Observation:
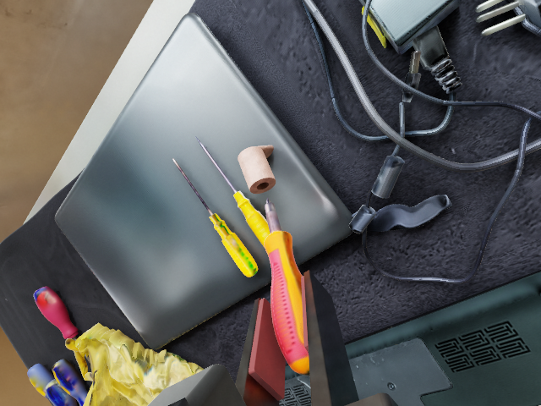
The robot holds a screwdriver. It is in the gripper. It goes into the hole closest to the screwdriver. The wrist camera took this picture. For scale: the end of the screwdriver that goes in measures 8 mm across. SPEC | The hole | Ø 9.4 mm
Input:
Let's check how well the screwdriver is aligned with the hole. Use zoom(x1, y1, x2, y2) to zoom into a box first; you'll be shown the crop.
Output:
zoom(220, 150, 320, 250)
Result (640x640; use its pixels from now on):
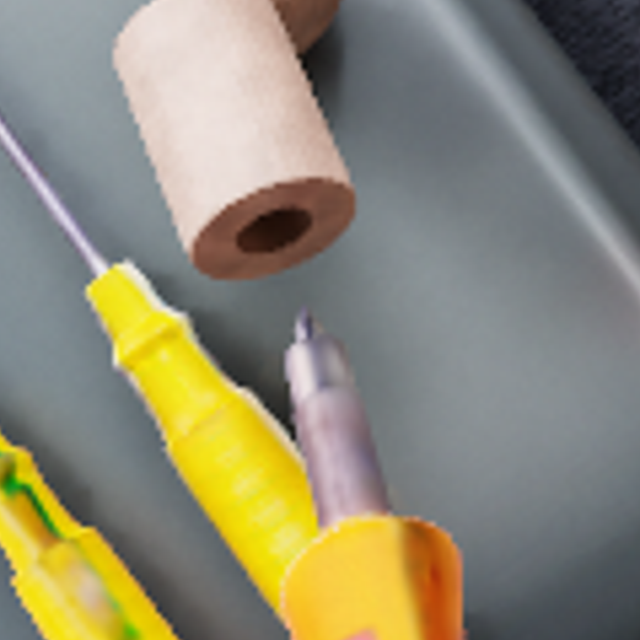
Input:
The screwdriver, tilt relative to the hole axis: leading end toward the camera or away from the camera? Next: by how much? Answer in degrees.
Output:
away, 17.4°
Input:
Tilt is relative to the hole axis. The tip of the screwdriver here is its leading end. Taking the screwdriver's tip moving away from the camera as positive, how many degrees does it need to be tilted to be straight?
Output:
-17.4°
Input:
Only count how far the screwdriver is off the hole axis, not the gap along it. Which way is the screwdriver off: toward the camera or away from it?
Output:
Away from the camera, 6 mm.
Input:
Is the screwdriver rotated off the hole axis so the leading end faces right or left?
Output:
right
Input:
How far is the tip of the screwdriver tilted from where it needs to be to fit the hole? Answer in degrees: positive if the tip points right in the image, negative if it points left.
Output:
+5.8°
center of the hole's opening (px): [274, 231]
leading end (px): [303, 307]
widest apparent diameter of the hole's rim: 82 px
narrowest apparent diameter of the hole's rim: 39 px
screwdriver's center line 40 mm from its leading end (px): [373, 585]
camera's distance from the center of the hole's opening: 19.8 cm
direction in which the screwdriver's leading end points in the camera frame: [-0.18, -0.72, 0.67]
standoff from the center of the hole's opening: 8 mm
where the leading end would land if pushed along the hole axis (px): [281, 253]
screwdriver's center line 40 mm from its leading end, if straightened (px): [429, 616]
